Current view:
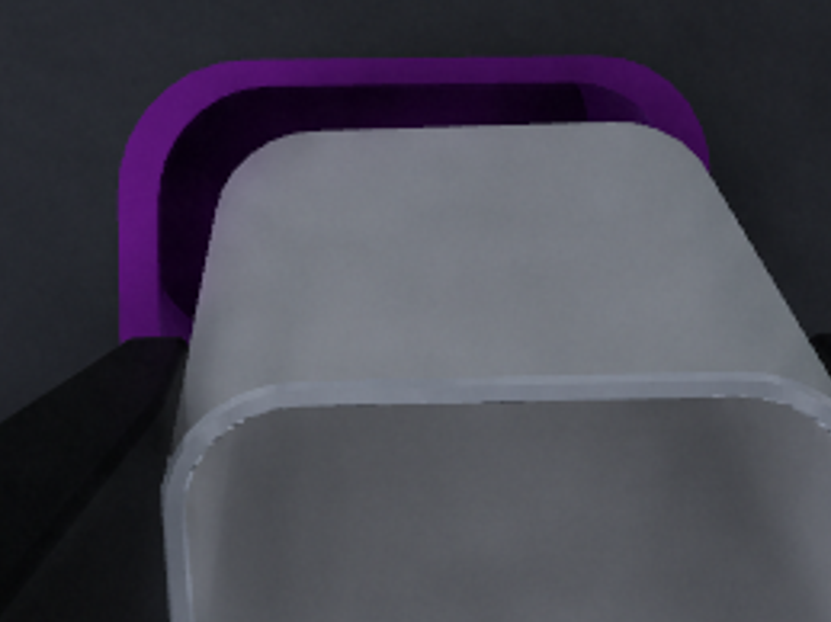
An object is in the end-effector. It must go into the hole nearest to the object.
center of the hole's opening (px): (419, 256)
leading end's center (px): (464, 271)
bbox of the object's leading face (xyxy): [217, 118, 714, 413]
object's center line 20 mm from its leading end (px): (485, 391)
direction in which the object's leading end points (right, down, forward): [0.04, -0.30, 0.95]
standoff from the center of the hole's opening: 5.2 mm
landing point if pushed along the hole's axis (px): (451, 254)

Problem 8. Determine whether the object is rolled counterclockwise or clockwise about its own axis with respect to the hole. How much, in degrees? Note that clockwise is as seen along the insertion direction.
counterclockwise, 3°

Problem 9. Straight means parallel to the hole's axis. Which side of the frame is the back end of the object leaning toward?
Left

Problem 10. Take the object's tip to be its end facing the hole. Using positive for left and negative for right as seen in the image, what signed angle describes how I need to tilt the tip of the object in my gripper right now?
8°

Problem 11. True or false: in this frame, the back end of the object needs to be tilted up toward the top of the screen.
True

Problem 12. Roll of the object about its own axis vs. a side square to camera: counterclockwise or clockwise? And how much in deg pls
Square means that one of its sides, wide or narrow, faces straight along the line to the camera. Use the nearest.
clockwise, 8°

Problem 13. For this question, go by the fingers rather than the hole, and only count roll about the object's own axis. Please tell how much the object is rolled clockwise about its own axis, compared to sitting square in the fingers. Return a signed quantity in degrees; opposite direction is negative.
-1
